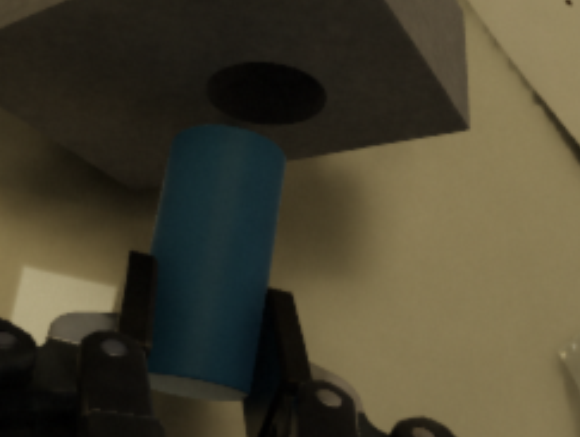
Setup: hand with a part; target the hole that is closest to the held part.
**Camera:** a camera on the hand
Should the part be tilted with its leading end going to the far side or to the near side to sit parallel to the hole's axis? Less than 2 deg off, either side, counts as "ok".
ok

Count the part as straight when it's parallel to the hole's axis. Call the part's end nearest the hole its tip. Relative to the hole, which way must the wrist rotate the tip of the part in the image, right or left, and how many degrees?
Left, 3 degrees

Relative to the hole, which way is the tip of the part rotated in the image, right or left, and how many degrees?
Right, 3 degrees

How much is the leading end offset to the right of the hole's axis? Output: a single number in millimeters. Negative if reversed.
-8

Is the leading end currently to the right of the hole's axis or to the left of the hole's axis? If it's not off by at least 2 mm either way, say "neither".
Left

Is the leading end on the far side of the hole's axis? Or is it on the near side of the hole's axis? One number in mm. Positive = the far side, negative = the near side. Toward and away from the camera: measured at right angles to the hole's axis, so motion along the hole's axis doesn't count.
+6

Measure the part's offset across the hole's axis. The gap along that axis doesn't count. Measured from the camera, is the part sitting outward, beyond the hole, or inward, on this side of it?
Outward
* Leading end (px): (228, 152)
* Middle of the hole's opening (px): (266, 95)
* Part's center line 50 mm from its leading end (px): (194, 349)
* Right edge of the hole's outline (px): (326, 102)
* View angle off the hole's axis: 59 deg
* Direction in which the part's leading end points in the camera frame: [0.16, -0.93, 0.32]
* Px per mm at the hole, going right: 4.0
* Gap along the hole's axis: 14 mm
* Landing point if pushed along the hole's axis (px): (234, 105)
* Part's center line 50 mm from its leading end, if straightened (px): (206, 350)
